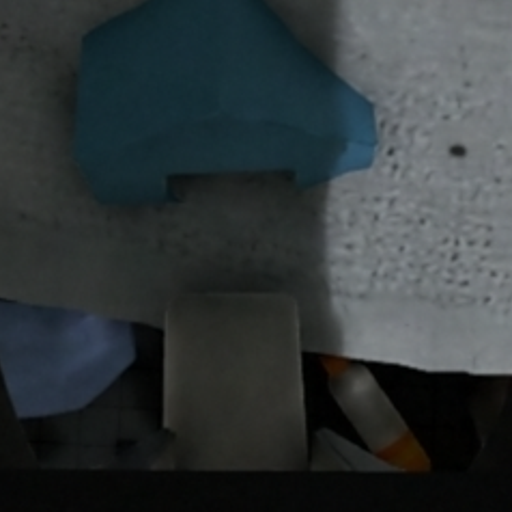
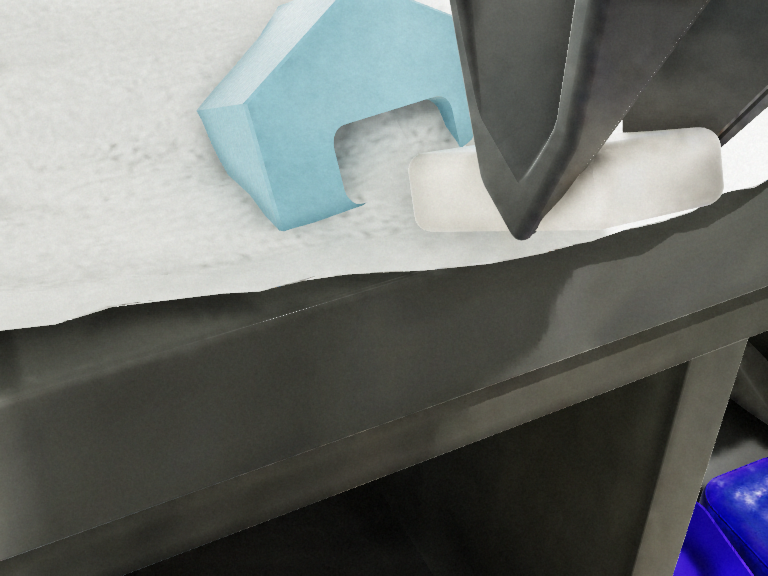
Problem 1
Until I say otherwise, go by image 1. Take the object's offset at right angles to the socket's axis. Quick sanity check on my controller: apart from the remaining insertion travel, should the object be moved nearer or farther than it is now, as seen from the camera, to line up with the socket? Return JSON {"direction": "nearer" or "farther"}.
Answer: {"direction": "nearer"}

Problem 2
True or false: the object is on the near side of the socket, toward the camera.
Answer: False

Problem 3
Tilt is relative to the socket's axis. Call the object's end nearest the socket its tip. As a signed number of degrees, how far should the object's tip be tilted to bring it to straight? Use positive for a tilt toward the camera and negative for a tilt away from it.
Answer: +2°

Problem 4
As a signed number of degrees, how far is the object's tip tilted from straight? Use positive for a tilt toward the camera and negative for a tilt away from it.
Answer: -2°
